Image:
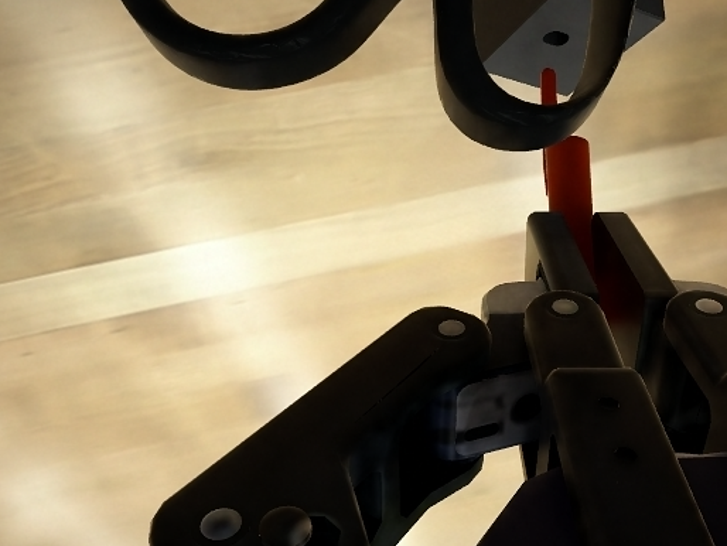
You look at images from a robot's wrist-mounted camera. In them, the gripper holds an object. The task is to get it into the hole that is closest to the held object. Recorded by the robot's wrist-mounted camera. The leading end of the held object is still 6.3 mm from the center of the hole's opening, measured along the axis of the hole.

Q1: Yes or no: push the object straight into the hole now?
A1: No. Move the object 2.4 mm right and 2.8 mm toward the camera. Then guide it straight in.
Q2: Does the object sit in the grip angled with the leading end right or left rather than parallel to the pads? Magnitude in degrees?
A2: 1.6° right
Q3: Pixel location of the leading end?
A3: (548, 69)
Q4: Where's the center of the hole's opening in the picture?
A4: (556, 38)
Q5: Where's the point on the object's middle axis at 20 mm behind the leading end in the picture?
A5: (551, 144)
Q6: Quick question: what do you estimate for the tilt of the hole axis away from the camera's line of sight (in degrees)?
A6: 55.0
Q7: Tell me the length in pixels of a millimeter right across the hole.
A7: 4.4
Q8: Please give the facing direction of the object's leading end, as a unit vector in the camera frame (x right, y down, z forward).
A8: [0.02, -0.95, 0.33]
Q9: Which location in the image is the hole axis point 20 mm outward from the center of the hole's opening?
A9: (561, 113)
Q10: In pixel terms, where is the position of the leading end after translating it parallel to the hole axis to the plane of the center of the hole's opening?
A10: (546, 46)
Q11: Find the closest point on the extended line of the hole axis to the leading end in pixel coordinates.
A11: (558, 61)
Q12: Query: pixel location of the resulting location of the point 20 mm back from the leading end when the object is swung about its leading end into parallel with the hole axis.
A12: (553, 145)
